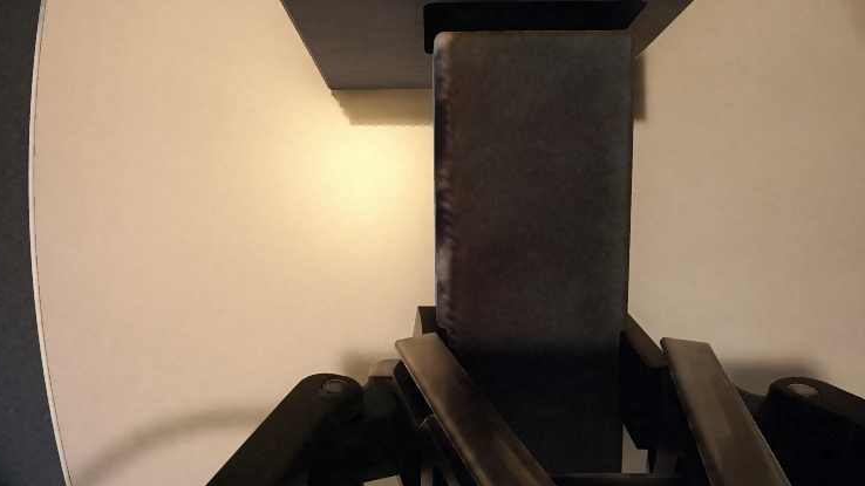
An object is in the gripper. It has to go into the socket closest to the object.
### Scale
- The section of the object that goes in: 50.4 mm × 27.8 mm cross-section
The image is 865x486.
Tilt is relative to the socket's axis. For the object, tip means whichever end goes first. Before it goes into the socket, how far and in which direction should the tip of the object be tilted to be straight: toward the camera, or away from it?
8° away from the camera
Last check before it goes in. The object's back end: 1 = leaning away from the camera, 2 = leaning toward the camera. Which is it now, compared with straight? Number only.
1
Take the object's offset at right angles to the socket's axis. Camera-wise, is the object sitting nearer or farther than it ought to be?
farther
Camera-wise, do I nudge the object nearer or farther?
nearer
